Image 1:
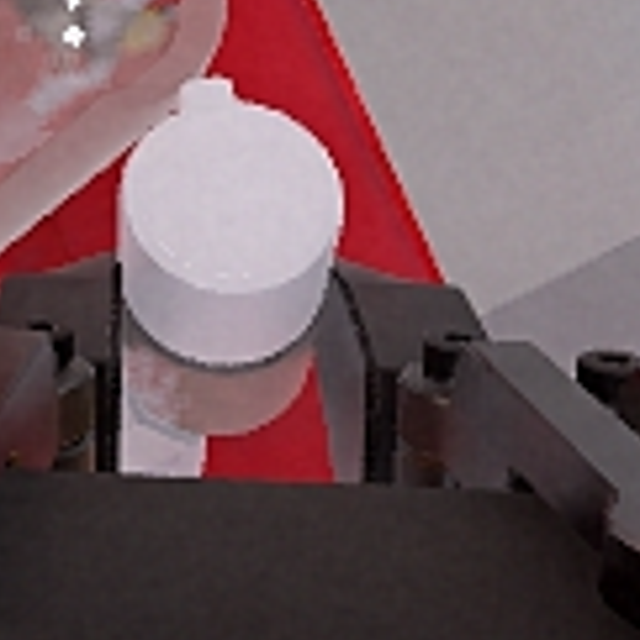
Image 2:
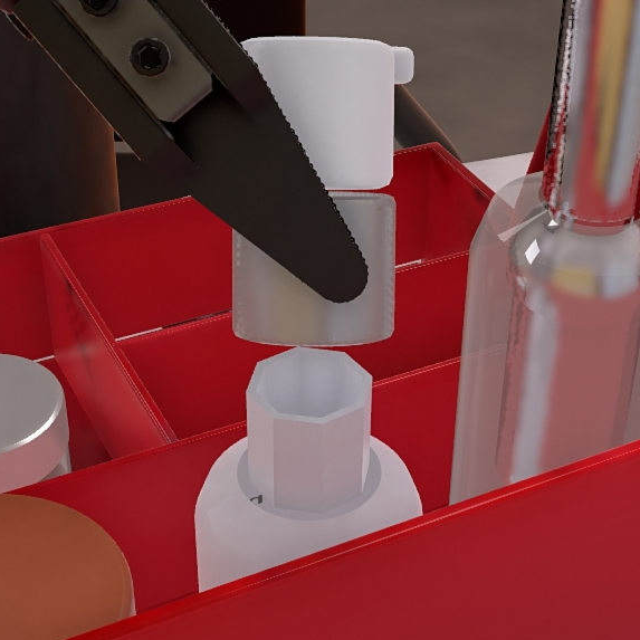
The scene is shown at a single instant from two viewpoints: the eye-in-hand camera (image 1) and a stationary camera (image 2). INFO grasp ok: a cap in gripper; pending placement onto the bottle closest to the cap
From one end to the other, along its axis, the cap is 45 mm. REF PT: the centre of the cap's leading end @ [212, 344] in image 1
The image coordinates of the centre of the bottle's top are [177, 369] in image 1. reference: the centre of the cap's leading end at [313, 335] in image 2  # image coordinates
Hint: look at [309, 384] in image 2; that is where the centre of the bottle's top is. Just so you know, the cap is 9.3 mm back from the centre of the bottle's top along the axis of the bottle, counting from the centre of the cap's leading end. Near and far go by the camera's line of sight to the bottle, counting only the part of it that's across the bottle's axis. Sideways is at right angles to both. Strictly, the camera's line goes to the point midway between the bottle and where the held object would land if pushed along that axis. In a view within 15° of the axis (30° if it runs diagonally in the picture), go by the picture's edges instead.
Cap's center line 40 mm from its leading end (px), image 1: [229, 211]
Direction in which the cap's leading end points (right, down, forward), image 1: [0.04, 0.51, 0.86]
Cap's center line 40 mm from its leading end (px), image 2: [315, 74]
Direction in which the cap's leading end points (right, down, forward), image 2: [-0.02, 0.99, 0.13]
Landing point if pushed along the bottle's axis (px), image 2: [313, 383]
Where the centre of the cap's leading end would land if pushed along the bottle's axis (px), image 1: [176, 365]
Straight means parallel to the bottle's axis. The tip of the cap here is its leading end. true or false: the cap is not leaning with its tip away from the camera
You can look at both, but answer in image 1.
false
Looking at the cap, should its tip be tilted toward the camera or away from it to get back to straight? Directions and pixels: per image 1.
toward
